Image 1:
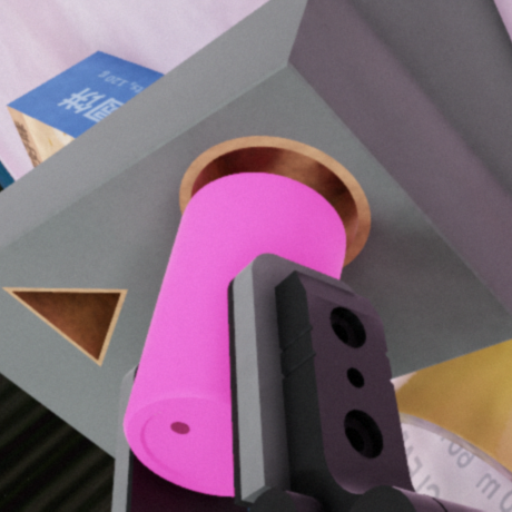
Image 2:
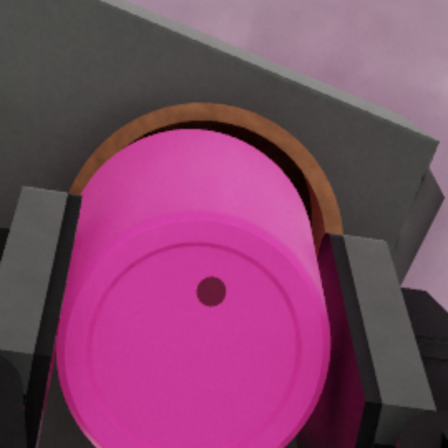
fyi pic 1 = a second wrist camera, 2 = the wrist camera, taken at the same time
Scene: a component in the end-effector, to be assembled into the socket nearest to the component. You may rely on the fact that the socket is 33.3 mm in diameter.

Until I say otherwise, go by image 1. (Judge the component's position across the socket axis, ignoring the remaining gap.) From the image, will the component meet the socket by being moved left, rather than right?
No
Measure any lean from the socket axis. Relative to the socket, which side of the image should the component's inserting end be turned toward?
Right
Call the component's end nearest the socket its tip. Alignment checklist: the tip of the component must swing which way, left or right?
right
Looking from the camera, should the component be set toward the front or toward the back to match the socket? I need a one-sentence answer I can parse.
It should be set toward the front.
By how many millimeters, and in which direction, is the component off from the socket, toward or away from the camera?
1.6 mm away from the camera
